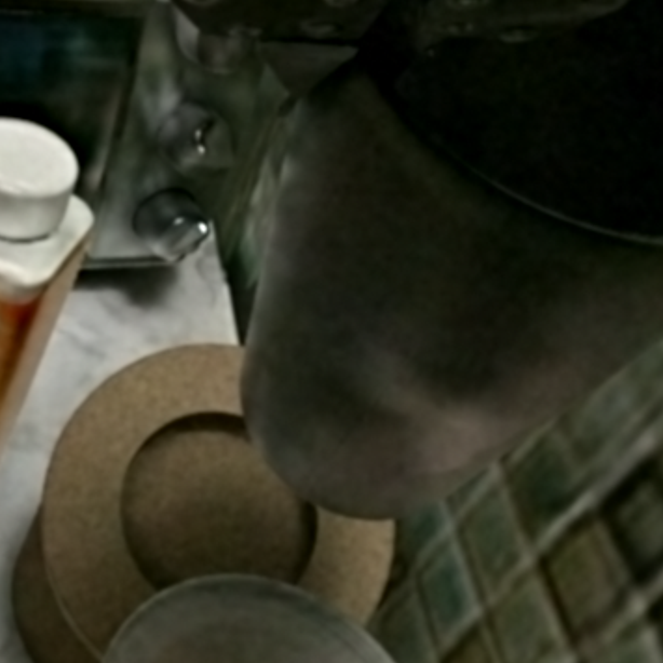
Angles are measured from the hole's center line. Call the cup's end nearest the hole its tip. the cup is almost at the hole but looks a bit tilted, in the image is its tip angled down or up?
its tip is angled down.
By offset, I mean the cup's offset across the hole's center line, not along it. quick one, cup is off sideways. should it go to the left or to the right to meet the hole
to the left
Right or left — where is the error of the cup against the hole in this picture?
Right
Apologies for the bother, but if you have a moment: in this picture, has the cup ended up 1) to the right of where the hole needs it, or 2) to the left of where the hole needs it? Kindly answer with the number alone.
1
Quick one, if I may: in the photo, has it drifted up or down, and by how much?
Up, 13.2 mm
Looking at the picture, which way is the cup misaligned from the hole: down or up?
Up
